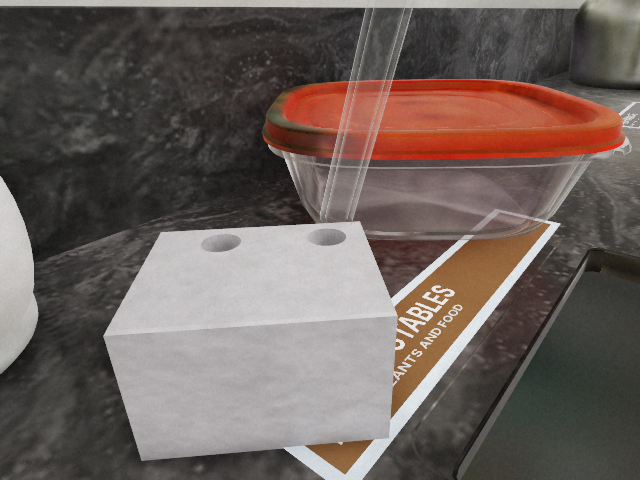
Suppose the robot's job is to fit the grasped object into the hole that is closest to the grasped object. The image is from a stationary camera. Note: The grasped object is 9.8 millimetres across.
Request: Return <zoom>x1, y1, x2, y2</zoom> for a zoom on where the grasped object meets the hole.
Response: <zoom>230, 100, 430, 300</zoom>
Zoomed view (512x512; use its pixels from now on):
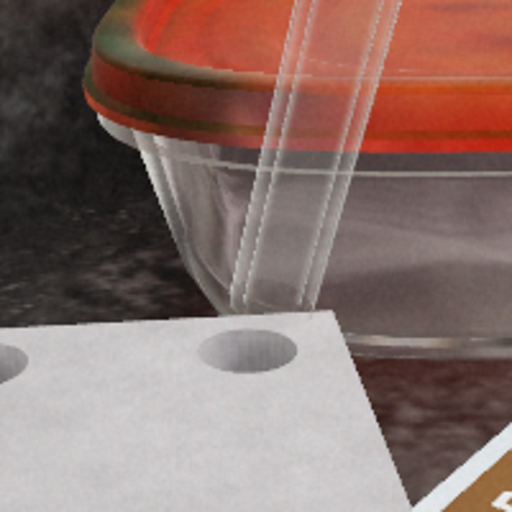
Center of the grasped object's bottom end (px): (271, 304)
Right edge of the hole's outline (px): (297, 349)
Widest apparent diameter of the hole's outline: 100 px
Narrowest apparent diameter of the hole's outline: 44 px
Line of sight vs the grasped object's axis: 55°
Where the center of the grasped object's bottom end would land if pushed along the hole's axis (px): (271, 326)
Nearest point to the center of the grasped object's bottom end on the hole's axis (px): (247, 326)
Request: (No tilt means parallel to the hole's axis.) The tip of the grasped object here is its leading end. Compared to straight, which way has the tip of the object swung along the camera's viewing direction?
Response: Away from the camera
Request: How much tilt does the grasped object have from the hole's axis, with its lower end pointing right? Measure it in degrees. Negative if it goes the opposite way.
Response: -12
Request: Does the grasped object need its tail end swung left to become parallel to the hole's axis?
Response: Yes
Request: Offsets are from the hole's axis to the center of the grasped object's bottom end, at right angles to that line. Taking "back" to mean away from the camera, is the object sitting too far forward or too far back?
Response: too far back
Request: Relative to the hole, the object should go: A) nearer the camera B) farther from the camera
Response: A
